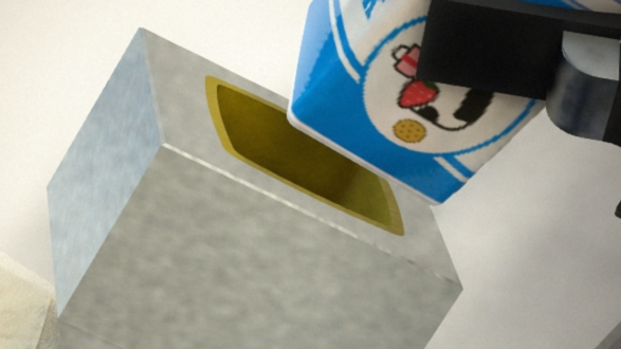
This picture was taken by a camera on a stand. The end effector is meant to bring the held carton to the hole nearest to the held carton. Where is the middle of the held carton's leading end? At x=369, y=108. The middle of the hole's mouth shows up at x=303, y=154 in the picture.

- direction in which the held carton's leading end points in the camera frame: [-0.53, 0.55, 0.65]
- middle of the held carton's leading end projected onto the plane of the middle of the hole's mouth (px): x=315, y=195
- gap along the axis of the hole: 22.8 mm

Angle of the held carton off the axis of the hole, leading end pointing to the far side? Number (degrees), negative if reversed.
21

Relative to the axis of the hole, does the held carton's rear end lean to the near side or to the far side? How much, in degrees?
21° to the near side

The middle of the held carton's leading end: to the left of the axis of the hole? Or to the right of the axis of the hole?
right

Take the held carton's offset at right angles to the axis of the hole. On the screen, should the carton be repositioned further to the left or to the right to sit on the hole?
It should be repositioned further to the left.
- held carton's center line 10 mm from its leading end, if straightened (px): x=393, y=70
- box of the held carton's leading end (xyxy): [281, 6, 451, 214]

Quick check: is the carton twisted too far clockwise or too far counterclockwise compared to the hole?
clockwise
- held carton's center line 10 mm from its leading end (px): x=396, y=81

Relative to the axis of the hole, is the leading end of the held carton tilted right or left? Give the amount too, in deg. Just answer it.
10° left

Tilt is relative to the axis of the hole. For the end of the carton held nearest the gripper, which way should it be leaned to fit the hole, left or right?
left

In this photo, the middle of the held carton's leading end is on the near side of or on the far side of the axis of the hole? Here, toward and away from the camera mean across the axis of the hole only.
near side

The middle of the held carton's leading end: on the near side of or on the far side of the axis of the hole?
near side

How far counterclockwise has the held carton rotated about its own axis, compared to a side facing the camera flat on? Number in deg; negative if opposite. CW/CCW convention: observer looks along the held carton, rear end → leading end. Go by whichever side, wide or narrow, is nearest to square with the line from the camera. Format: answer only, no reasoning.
23
